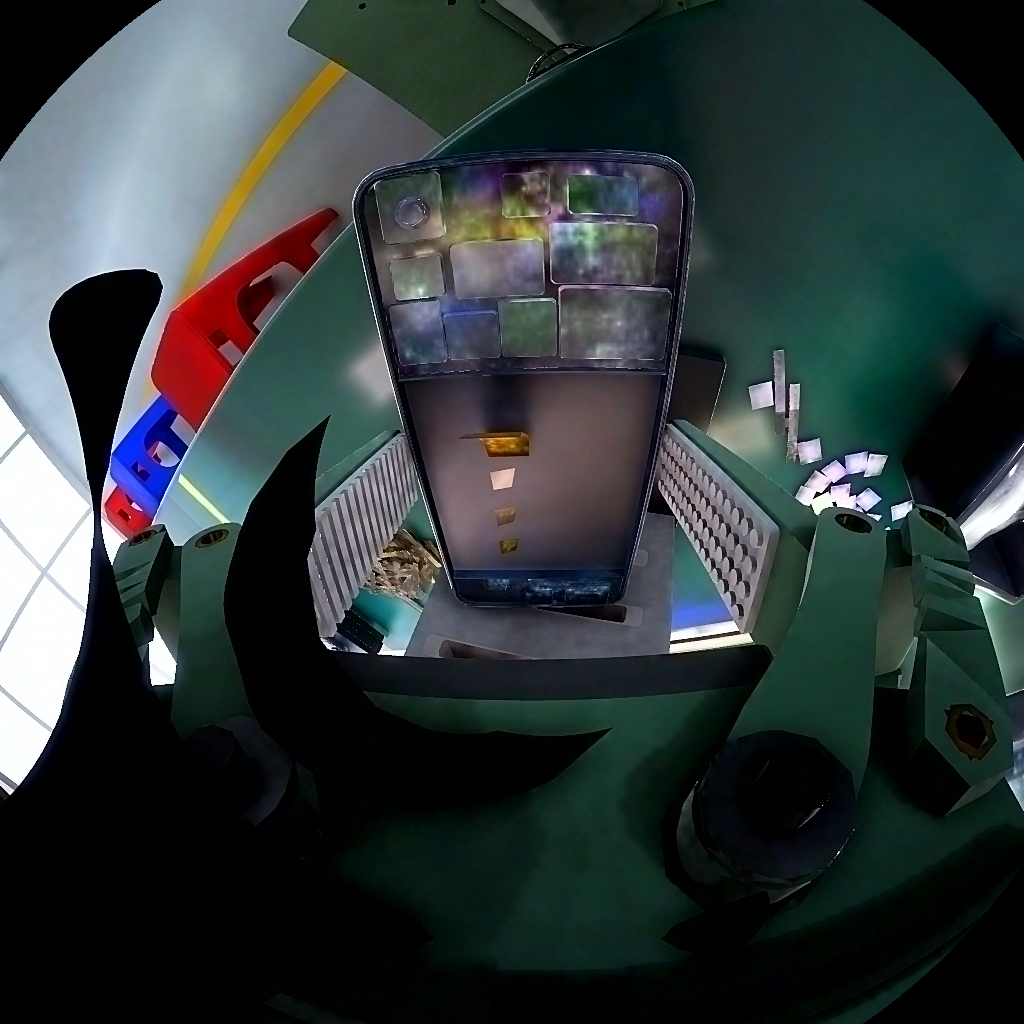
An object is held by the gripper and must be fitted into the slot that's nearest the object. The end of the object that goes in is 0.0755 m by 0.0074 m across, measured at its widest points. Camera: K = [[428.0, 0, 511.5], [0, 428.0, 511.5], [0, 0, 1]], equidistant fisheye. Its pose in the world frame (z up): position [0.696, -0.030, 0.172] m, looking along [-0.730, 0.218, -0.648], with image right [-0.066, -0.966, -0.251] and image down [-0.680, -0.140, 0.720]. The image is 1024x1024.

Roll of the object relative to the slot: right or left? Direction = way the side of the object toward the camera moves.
right
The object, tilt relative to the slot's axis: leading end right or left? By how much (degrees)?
0°
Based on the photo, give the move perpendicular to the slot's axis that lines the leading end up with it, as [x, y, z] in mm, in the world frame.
[0.0, -1.3, -1.9]
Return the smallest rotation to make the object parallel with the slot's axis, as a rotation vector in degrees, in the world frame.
[0, 0, 0]
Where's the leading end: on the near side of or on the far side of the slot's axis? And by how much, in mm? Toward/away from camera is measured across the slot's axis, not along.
near side, 1.5 mm
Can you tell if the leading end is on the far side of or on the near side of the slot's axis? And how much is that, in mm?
near side, 1.5 mm
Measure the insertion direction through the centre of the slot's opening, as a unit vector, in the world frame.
[-1.00, 0.00, 0.00]
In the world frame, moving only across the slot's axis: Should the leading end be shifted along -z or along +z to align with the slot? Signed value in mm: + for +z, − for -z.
-1.9
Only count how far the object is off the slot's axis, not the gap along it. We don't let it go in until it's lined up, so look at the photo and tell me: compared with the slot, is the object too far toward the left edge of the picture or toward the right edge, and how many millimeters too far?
Toward the left edge, 1.7 mm
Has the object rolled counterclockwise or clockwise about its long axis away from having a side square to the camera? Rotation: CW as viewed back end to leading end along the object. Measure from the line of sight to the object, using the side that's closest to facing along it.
clockwise
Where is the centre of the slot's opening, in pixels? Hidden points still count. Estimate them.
(543, 601)
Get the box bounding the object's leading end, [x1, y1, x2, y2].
[466, 594, 613, 608]
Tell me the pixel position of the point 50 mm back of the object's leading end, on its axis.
(537, 530)
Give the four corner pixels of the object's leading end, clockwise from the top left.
(467, 594), (611, 594), (613, 607), (466, 608)
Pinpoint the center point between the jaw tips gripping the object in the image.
(535, 451)
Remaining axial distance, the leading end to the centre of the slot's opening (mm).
1.7 mm
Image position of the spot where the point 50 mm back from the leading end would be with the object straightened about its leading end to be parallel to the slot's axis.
(537, 530)
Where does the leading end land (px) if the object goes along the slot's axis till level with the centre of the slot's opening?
(539, 604)
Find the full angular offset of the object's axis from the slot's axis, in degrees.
0°
